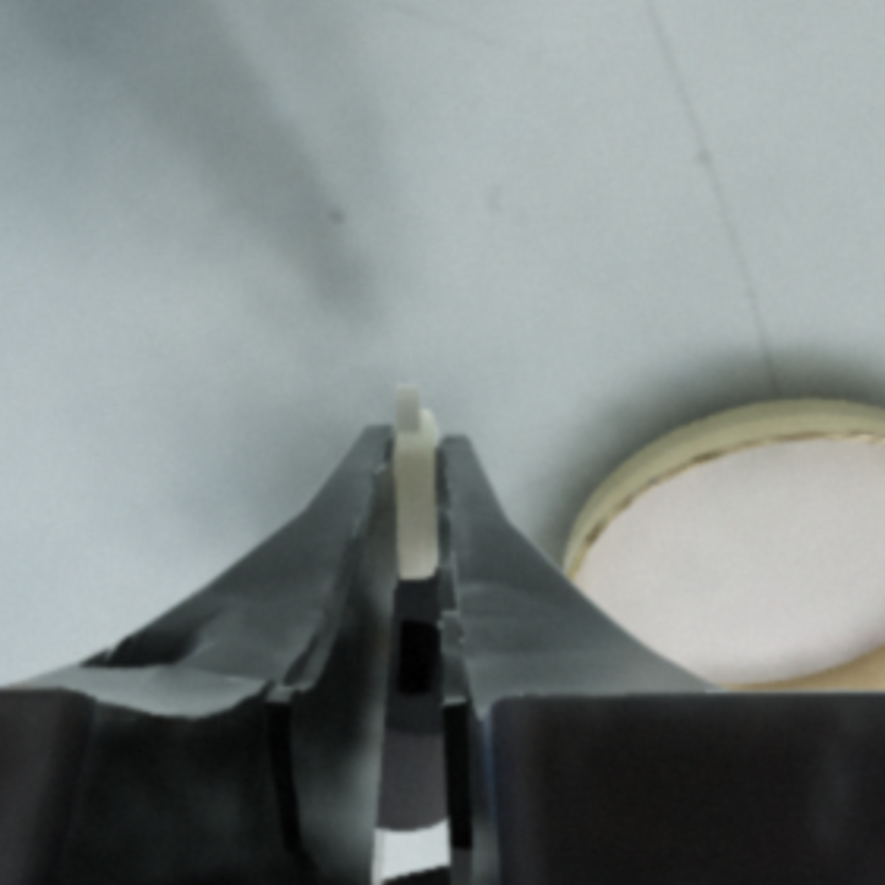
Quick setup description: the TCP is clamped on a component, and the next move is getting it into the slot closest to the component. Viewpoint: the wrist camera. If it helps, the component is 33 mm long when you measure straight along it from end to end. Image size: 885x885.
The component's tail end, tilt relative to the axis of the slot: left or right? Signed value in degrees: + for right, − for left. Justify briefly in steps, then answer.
Leading end at (419, 564)
30 mm back along its center line: (414, 404)
If it were straight, that would be at (444, 423)
The difference has a component of 34.1 px left
At about 6.85 px/mm, that's 34.1 / 6.85 = 5.0 mm
Its tail end leans asin(5.0 / 30) = 10° that way, so its leading end points right
Final answer: -10
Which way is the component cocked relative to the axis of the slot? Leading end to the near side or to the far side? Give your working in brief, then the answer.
Leading end at (419, 564)
30 mm back along its center line: (414, 404)
If it were straight, that would be at (444, 423)
The difference has a component of 16.7 px to the far side
At about 4.21 px/mm, that's 16.7 / 4.21 = 4.0 mm
Its tail end leans asin(4.0 / 30) = 8° that way, so its leading end points to the near side
Final answer: Near side
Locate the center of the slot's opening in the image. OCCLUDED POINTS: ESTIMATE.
(420, 656)
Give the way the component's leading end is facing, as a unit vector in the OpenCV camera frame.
[-0.01, 0.86, 0.51]
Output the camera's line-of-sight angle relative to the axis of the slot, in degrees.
38 degrees
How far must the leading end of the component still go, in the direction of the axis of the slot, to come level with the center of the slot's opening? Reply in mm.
22.0 mm
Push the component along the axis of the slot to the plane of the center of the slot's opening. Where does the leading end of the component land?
(404, 647)
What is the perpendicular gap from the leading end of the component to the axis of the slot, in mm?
3.4 mm
